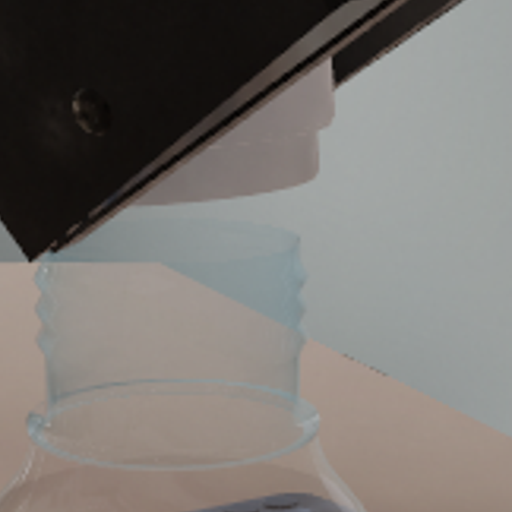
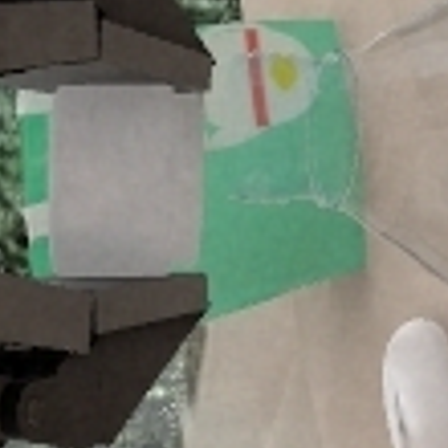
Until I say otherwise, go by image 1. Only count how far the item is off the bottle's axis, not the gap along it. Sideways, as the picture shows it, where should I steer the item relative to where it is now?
Further right
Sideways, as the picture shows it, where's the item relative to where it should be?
Too far left
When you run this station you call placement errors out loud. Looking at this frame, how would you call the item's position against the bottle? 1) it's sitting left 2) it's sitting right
1
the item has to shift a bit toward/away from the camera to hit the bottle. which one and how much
away, 9.5 mm
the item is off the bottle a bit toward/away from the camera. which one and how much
toward, 9.5 mm
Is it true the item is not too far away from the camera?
Yes
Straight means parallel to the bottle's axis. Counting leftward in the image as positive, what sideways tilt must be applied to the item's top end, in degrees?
-3°
